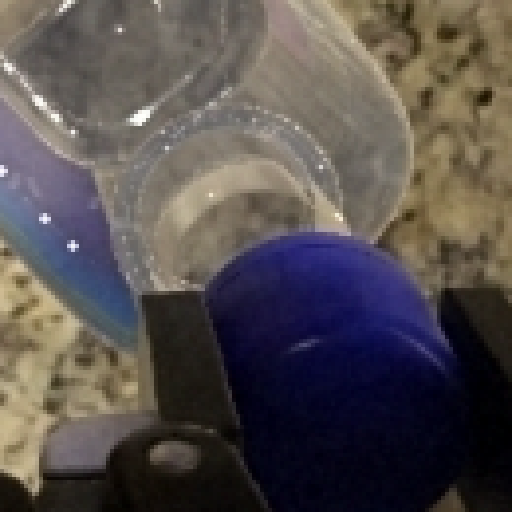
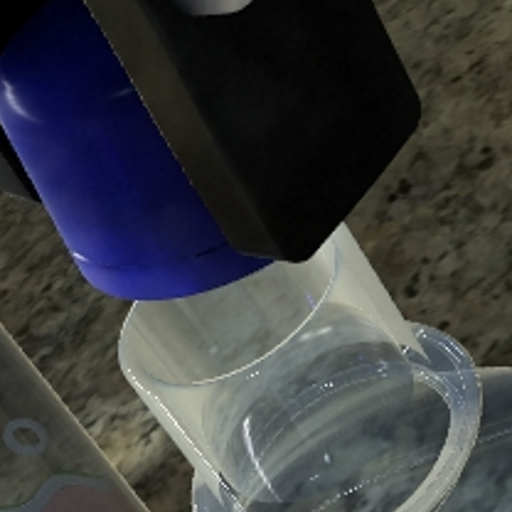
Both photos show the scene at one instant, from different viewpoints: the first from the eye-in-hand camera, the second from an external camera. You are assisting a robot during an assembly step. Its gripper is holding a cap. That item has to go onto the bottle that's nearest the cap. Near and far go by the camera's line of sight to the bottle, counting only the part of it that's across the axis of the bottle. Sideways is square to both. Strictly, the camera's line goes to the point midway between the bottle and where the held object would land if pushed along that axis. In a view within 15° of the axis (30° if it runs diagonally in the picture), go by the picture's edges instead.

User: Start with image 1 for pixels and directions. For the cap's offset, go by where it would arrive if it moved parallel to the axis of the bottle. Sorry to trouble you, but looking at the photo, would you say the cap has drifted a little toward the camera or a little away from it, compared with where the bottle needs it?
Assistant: away

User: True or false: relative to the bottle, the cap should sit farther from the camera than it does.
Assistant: False

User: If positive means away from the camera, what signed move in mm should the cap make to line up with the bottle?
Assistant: -9 mm

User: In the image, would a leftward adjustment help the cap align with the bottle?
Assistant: Yes

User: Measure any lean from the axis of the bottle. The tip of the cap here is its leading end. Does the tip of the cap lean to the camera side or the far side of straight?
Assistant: It leans to the camera side, by 3°.

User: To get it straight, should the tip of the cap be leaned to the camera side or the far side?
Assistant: Lean it 3° to the far side.

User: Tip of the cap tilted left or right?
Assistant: Right
